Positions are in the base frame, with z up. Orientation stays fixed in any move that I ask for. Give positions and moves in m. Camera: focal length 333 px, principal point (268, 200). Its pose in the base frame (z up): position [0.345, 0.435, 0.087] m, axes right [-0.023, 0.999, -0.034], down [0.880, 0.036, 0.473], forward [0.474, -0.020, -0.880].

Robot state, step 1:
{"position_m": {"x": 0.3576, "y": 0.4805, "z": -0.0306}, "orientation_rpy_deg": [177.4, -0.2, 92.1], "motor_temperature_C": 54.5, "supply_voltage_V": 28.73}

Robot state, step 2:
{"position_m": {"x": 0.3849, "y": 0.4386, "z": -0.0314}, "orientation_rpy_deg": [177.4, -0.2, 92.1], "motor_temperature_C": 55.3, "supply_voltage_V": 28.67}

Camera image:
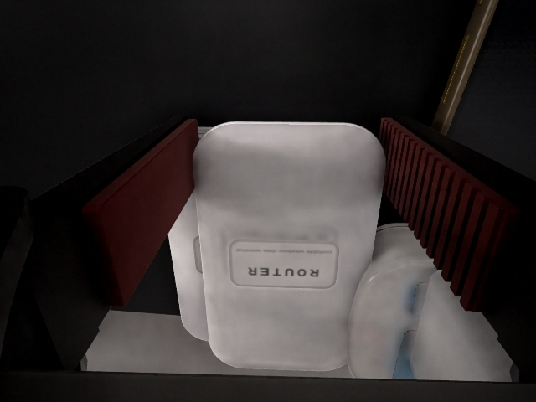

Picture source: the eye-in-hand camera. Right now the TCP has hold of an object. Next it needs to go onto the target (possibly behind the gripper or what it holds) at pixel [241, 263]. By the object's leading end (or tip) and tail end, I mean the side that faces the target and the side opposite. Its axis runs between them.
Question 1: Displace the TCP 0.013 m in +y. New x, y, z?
{"x": 0.3849, "y": 0.4516, "z": -0.0314}
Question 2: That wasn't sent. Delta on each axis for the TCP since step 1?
{"x": 0.0273, "y": -0.0419, "z": -0.0008}
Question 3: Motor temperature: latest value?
55.3 C
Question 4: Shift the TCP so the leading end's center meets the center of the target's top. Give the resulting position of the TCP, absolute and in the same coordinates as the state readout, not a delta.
{"x": 0.3960, "y": 0.4203, "z": -0.0459}
